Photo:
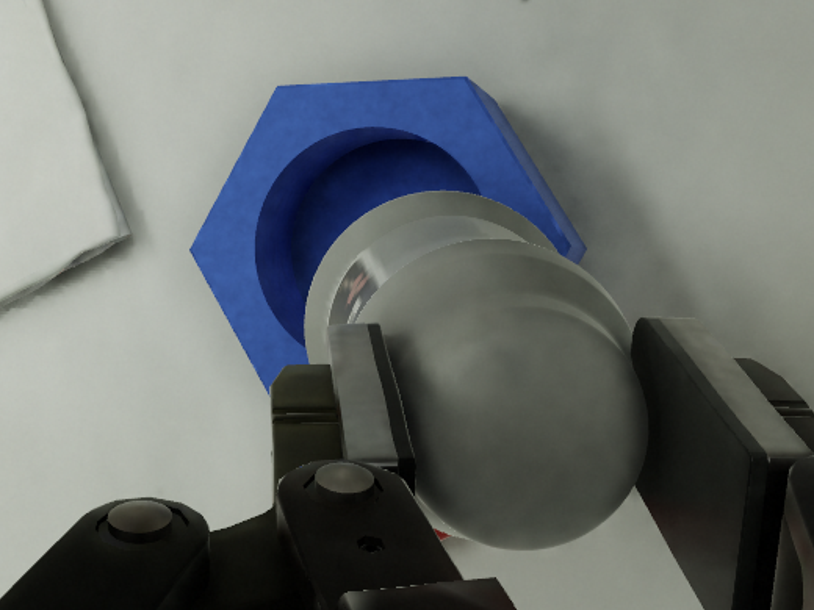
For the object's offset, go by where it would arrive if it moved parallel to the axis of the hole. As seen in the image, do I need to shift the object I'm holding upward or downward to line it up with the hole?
upward

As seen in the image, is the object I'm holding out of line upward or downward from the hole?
downward

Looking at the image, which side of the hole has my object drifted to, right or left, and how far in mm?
Right, 17.1 mm

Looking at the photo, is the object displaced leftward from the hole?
No

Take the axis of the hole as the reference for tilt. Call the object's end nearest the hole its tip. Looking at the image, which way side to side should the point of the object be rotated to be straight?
Right

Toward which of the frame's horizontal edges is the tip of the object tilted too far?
Toward the top edge

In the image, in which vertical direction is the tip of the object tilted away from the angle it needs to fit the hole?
Up
